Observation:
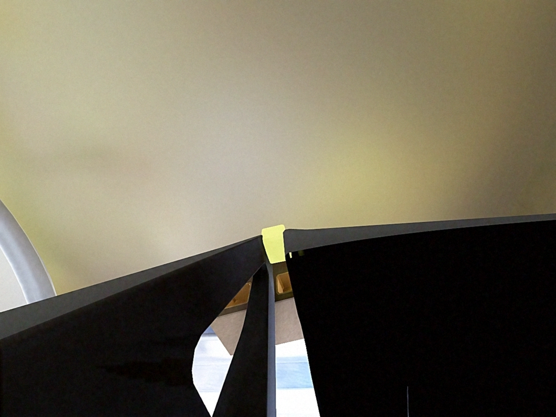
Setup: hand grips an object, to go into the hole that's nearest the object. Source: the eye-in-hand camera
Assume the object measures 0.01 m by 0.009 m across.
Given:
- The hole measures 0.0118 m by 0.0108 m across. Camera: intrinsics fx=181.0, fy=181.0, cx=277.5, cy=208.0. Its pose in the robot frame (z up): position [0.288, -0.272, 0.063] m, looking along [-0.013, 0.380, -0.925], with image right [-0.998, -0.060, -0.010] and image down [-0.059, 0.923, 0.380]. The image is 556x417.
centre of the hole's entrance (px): [290, 280]
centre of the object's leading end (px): [280, 255]
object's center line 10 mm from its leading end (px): [274, 239]
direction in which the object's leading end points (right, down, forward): [0.26, 0.83, 0.50]
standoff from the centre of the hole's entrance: 1.1 cm
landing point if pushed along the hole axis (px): [288, 274]

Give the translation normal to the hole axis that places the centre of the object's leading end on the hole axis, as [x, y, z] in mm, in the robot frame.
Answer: [-0.7, -0.3, 4.2]

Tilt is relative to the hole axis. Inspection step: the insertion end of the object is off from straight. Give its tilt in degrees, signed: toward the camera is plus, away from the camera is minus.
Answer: -9°

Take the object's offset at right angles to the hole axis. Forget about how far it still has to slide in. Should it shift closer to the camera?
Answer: Yes

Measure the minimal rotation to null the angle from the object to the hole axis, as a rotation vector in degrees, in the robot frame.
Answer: [8, 3, 3]

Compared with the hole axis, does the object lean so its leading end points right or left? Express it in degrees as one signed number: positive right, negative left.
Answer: -1

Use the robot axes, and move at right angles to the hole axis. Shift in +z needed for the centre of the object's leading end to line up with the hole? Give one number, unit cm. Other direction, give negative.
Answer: 0.4
